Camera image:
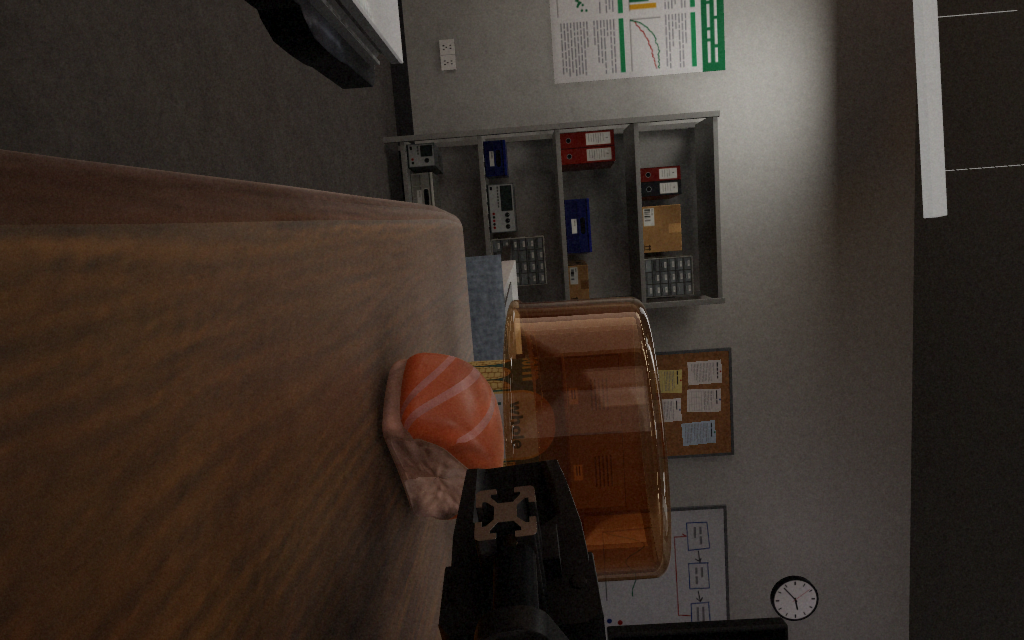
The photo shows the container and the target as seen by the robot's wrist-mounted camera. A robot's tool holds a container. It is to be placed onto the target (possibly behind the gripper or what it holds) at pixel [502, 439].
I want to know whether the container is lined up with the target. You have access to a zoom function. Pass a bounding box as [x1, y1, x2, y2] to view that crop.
[310, 140, 810, 640]
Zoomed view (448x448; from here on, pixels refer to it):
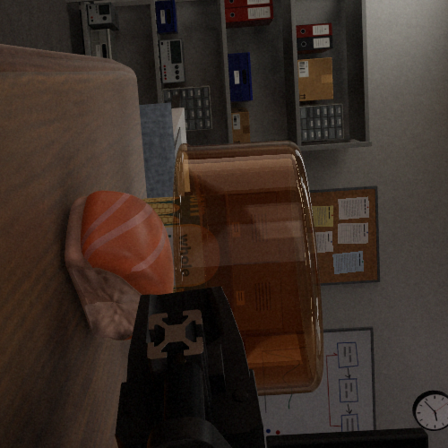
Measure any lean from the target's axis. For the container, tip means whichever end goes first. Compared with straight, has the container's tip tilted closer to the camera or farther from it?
Farther from the camera.
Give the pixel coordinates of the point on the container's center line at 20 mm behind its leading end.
(251, 264)
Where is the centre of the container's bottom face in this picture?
(192, 268)
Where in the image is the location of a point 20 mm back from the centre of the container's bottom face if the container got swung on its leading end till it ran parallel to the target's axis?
(251, 264)
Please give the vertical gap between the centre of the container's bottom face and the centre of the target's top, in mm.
7
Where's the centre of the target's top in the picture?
(172, 268)
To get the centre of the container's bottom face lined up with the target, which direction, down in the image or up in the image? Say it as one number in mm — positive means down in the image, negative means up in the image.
0
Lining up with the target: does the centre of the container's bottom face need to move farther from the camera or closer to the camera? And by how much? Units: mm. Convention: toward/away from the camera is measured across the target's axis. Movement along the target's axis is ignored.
Can't tell exactly from this view: somewhere between 14 mm closer and 9 mm farther. I'd look again from closer, or from another side.
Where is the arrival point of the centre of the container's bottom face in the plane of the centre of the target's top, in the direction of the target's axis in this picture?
(172, 269)
